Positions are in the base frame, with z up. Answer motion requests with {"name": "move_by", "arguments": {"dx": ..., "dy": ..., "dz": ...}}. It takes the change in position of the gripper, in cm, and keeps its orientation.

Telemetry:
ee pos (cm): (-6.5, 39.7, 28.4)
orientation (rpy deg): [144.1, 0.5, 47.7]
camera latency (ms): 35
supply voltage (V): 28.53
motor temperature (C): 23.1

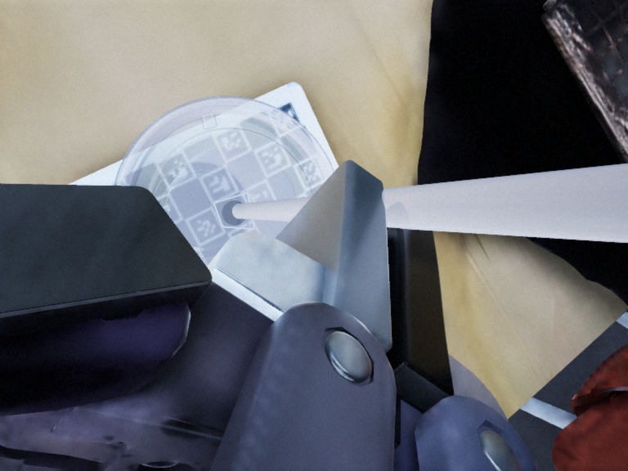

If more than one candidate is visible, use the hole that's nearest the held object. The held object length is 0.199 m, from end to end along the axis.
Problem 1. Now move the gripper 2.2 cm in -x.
{"name": "move_by", "arguments": {"dx": -2.2, "dy": 0.0, "dz": 0.0}}
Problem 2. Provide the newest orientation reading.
[144.1, 0.5, 47.7]
